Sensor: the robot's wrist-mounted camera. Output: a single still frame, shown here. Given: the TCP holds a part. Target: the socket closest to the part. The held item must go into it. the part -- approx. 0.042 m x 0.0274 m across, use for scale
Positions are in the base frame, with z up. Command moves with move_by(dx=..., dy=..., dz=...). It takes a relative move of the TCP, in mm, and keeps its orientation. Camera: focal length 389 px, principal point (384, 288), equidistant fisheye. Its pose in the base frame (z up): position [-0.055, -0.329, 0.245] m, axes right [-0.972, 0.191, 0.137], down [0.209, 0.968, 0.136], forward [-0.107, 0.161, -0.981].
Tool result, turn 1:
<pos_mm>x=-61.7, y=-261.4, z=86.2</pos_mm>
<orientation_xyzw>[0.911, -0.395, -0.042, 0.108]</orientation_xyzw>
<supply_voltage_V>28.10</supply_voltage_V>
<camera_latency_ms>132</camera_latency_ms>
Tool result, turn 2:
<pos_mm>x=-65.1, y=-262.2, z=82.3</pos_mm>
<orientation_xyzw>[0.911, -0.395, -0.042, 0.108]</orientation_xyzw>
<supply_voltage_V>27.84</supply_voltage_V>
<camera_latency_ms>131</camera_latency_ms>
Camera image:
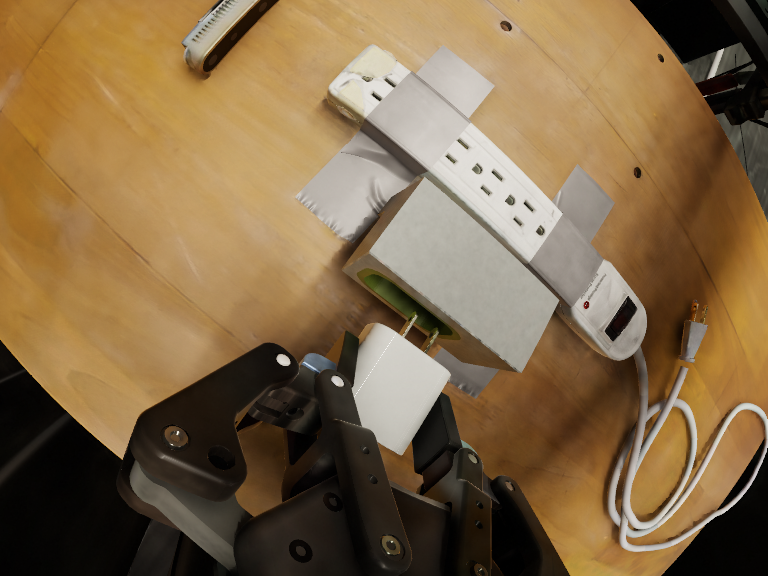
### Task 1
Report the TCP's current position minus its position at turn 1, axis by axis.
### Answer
x=-3.4, y=-0.8, z=-3.9
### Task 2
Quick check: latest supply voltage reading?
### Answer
27.84 V
